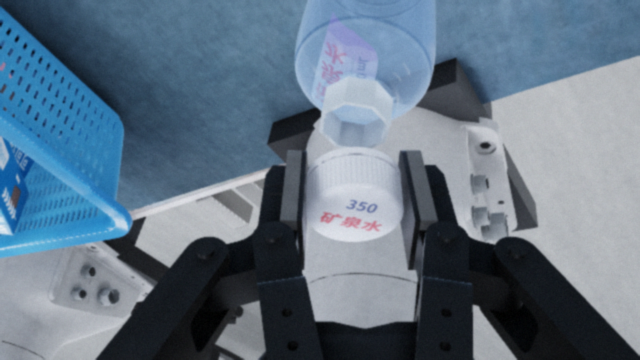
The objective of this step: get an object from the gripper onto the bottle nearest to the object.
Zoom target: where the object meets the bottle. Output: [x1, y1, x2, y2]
[270, 50, 460, 240]
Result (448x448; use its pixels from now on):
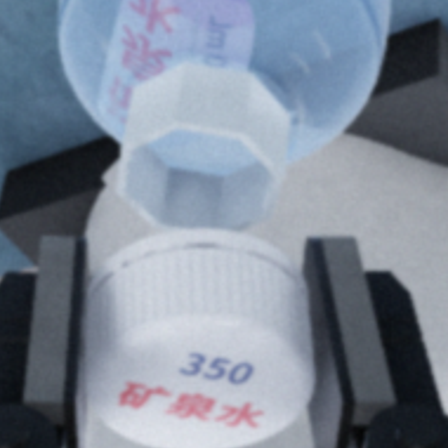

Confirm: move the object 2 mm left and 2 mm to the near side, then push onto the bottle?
Not yet. Tilt the object's back end 8 degrees left and 3 degrees to the far side, pivoting on its leading end. Then make that move, and push it straight on.
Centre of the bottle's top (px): (198, 183)
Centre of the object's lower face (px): (196, 301)
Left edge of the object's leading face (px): (85, 298)
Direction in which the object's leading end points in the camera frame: [0.00, -0.78, 0.63]
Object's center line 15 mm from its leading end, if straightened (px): (184, 385)
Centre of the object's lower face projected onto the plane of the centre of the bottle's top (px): (211, 193)
